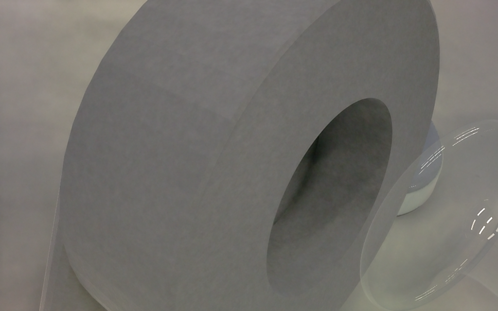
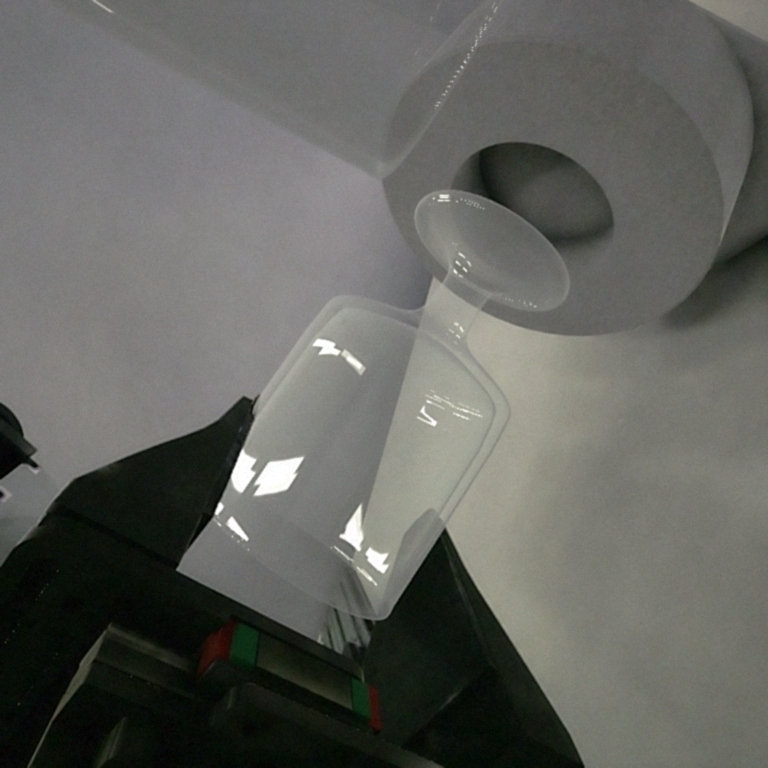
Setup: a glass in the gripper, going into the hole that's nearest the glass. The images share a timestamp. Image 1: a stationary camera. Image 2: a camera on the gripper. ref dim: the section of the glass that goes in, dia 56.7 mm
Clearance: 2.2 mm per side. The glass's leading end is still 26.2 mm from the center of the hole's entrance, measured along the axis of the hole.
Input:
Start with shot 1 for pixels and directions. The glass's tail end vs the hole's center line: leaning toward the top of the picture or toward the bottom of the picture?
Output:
down
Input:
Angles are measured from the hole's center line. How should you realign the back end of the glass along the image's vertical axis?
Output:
Tilt it up
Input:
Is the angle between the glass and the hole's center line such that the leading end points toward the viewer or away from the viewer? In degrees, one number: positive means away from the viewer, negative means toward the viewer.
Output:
14
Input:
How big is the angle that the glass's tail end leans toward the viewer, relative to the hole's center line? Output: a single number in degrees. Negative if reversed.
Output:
14
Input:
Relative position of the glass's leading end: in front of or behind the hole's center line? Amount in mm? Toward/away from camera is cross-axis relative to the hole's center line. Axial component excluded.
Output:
2.7 mm behind
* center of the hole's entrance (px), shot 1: (336, 201)
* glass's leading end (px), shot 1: (439, 216)
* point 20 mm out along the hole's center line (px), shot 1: (400, 233)
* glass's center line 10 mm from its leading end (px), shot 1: (471, 238)
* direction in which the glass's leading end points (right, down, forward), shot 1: [-0.53, -0.46, 0.72]
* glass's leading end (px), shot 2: (492, 249)
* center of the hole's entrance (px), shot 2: (525, 220)
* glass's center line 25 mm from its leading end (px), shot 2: (451, 310)
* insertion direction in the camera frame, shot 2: [0.50, -0.77, 0.40]
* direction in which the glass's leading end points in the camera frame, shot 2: [0.55, -0.82, 0.12]
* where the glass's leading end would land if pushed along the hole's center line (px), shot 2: (523, 199)
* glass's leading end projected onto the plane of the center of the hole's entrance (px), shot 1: (352, 175)
